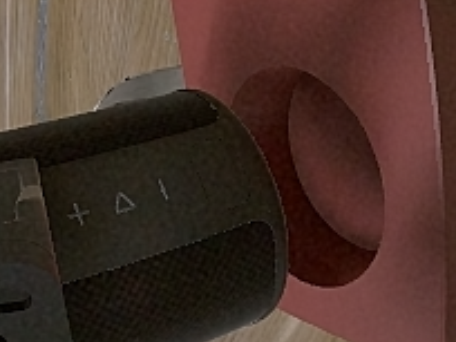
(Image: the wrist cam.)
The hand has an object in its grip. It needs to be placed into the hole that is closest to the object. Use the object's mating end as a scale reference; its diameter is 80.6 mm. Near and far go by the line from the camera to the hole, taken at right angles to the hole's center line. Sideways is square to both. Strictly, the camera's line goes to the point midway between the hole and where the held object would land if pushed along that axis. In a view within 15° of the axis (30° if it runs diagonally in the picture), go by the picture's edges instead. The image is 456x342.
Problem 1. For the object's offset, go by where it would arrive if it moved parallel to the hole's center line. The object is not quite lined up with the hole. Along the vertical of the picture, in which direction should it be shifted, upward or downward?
Downward
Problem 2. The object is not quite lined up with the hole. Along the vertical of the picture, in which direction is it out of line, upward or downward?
Upward
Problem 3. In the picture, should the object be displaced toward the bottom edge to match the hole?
Yes
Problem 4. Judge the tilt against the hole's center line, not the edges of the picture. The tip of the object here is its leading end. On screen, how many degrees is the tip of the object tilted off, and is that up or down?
2°, down
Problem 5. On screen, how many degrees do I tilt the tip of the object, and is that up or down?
2°, up
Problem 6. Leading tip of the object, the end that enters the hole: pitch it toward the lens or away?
Away
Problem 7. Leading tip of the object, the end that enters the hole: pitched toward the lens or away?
Toward the lens
